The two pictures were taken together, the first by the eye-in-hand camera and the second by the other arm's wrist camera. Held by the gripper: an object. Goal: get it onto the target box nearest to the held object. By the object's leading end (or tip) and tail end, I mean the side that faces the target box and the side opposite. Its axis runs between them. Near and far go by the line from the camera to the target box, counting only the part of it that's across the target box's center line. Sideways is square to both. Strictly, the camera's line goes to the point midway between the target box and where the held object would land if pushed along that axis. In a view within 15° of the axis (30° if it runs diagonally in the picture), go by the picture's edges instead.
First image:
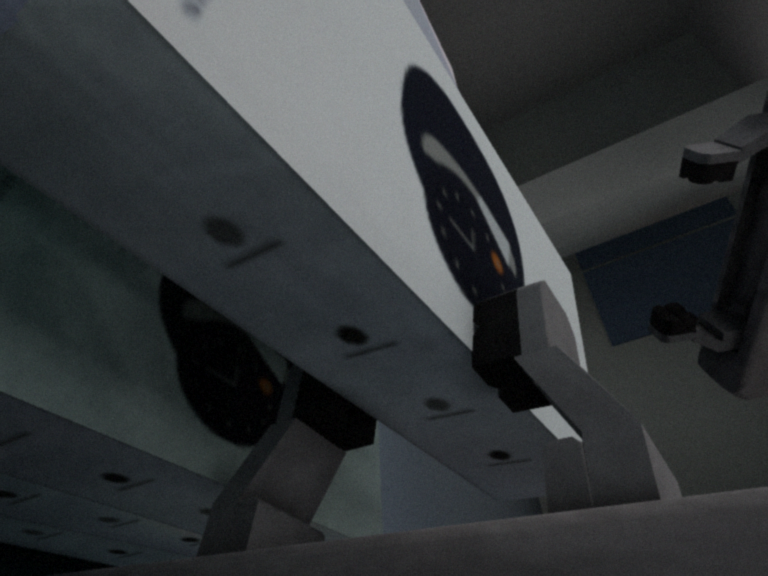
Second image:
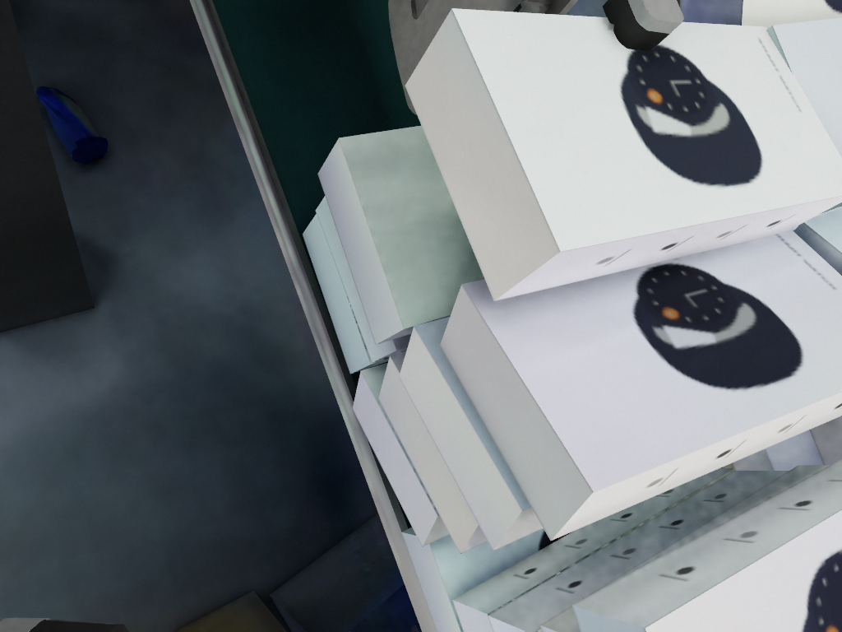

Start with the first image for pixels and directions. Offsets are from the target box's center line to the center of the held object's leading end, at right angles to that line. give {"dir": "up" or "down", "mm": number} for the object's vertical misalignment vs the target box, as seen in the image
{"dir": "up", "mm": 10.6}
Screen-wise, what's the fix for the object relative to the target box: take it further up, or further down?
Take it further down on the screen.
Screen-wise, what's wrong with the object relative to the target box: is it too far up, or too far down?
It's too far up on the screen.
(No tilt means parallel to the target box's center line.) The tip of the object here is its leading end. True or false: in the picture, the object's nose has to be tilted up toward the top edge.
False
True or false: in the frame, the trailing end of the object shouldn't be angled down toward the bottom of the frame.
True
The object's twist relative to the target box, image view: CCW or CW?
CW
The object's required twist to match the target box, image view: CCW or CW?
CCW
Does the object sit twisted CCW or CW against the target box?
It sits twisted 2° CW.
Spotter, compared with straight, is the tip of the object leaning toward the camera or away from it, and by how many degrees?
Away from the camera, 10°
